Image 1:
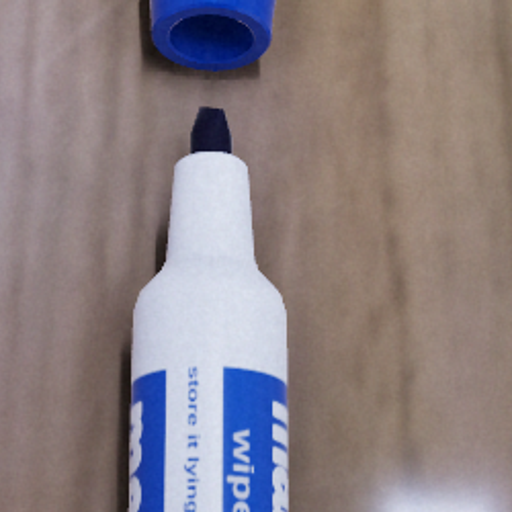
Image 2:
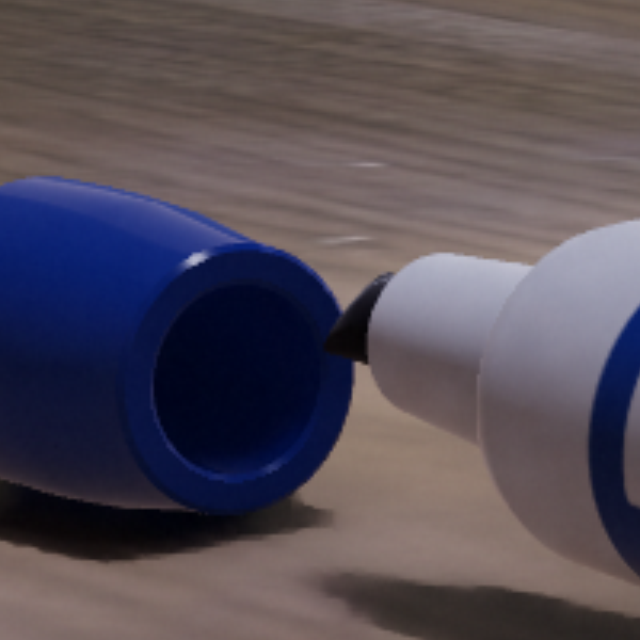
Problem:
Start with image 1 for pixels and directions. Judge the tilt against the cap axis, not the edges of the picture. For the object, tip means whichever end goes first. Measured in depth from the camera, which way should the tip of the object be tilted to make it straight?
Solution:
Away from the camera

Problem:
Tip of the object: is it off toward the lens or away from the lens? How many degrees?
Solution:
Toward the lens, 3°

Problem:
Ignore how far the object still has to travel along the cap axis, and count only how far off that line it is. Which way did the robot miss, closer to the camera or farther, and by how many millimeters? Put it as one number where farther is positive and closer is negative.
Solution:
-5 mm

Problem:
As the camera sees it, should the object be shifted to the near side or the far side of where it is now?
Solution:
the far side
